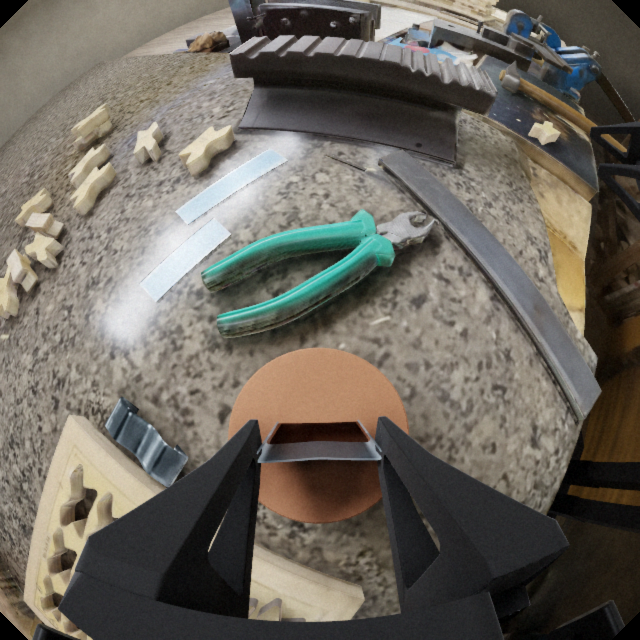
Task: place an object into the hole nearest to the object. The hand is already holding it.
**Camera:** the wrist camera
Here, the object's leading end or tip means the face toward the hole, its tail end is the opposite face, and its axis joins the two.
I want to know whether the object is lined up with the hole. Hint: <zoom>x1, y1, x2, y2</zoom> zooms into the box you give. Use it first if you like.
<zoom>210, 300, 410, 500</zoom>
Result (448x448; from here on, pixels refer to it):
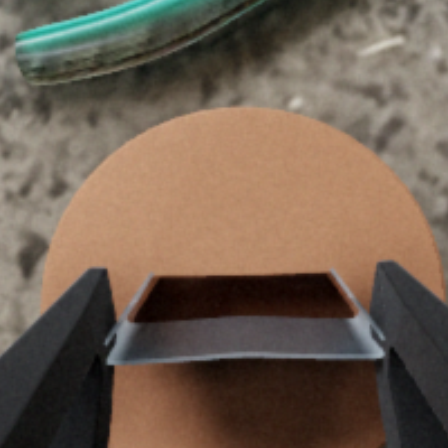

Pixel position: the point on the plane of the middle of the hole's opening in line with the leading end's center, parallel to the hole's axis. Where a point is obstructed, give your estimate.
(242, 298)

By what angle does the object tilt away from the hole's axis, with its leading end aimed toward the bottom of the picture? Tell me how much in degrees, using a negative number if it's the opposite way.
-11.6

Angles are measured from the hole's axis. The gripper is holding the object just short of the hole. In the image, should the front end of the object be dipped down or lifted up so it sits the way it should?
down

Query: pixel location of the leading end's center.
(242, 299)

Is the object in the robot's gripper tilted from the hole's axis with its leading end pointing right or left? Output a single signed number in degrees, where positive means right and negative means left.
-1.2

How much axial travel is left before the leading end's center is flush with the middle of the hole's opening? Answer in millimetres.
Hard to tell from nearly end-on: roughly 0 to 8 mm. A side view would settle it.

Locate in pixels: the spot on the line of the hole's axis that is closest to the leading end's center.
(242, 308)

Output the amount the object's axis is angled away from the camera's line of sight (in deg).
14.1 degrees

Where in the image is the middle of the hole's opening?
(242, 307)

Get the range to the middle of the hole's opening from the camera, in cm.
13.4 cm

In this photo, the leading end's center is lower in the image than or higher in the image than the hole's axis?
Higher

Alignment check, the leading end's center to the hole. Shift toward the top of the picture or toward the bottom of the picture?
Down

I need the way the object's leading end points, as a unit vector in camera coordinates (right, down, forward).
[-0.02, 0.13, 0.99]
